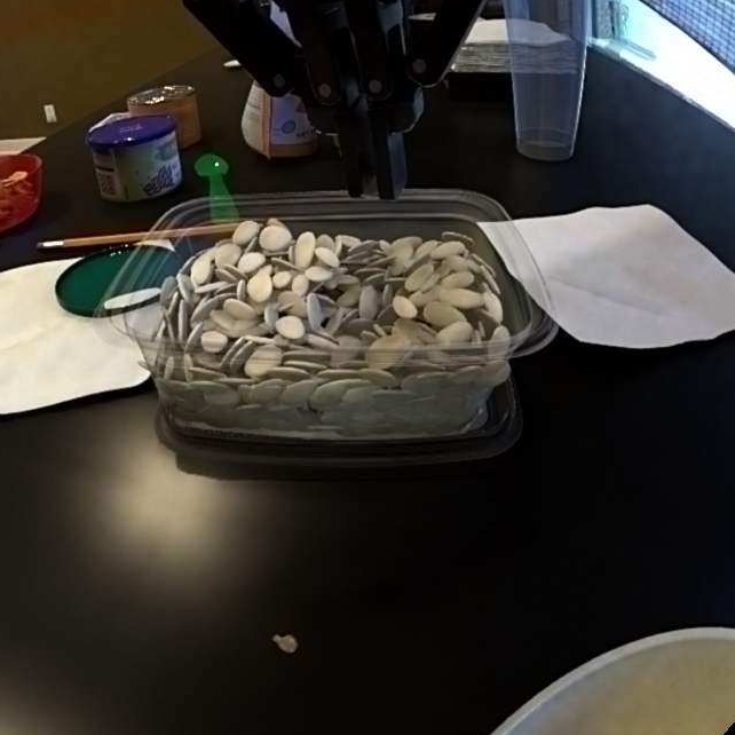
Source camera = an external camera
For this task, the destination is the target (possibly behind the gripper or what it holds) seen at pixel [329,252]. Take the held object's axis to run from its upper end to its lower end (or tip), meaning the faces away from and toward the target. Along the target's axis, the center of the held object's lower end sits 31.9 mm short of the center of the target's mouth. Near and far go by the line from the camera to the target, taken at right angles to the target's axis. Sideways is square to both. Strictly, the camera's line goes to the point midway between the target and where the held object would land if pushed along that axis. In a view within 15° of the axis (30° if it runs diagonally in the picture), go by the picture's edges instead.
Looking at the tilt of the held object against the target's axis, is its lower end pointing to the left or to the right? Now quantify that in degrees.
11.3° right
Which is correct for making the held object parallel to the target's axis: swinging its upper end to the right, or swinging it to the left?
Right
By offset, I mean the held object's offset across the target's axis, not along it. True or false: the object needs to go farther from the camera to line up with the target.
True
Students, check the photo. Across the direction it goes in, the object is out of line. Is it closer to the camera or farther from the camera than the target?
Closer
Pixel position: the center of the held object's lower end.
(374, 187)
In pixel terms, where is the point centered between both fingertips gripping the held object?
(374, 186)
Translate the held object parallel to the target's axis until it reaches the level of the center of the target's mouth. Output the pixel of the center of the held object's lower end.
(374, 257)
